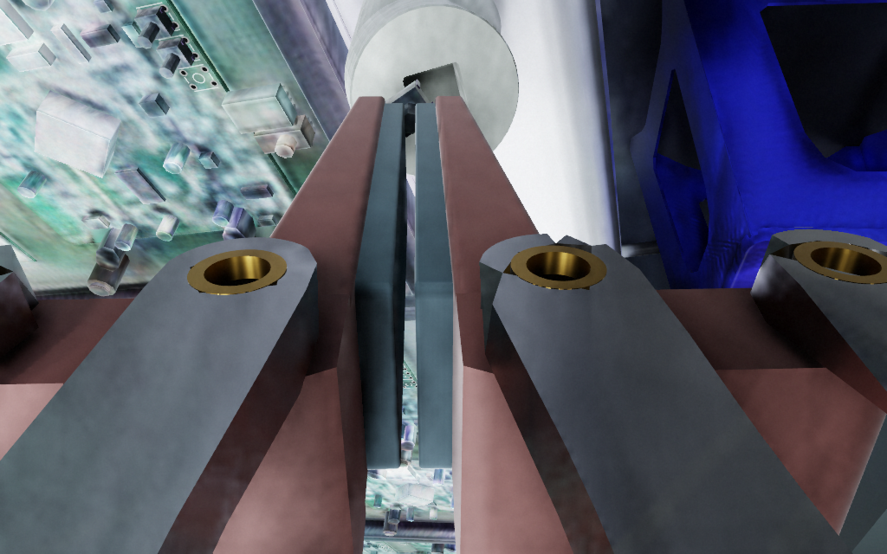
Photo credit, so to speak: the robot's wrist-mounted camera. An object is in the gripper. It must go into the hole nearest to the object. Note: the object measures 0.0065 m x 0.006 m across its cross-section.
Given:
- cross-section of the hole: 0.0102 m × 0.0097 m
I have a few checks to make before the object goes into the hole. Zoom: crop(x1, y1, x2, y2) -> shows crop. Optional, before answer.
crop(330, 0, 570, 240)
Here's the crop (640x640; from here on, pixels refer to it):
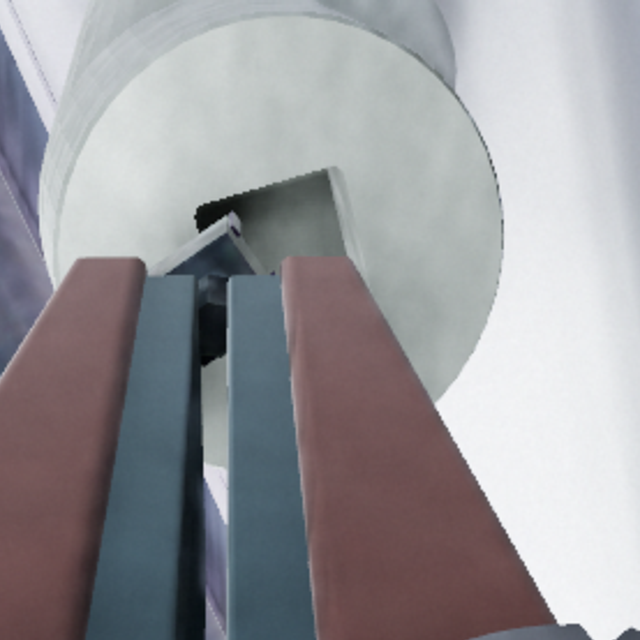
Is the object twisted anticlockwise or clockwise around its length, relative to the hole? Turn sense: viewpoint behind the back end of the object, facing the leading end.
Anticlockwise
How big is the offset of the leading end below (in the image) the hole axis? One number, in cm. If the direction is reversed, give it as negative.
0.0
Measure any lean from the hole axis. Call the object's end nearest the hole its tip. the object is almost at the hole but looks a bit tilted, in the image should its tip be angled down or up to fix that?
its tip should be angled down.
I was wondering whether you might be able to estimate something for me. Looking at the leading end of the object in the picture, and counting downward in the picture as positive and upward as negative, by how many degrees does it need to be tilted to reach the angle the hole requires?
+4°
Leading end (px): (214, 275)
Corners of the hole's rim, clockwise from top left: (192, 207), (341, 163), (374, 306), (230, 349)
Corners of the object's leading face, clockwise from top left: (147, 270), (233, 210), (281, 281), (197, 338)
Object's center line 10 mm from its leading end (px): (214, 327)
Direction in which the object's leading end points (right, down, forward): [-0.04, -0.52, 0.85]
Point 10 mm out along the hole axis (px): (314, 293)
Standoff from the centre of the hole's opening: 0.6 cm
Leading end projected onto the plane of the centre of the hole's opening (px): (201, 254)
